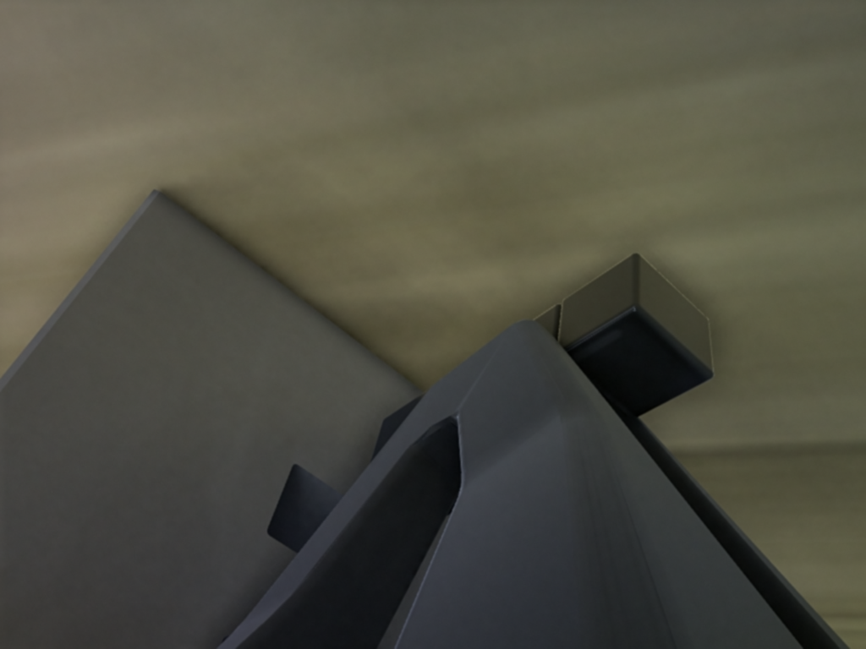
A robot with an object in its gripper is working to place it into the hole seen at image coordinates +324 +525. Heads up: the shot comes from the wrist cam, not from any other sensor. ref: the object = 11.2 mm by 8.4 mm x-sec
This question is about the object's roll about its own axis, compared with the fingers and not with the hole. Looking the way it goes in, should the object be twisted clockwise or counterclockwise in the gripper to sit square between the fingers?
It should be twisted clockwise in the gripper.

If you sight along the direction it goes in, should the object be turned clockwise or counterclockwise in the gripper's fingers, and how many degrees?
Clockwise, 5 degrees

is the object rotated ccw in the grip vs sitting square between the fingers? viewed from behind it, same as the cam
yes

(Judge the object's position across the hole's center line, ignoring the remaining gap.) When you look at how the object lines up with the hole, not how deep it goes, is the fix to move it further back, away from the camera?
No

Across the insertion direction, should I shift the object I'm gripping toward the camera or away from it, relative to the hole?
I should shift it toward the camera.

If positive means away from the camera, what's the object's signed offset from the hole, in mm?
+12.0 mm
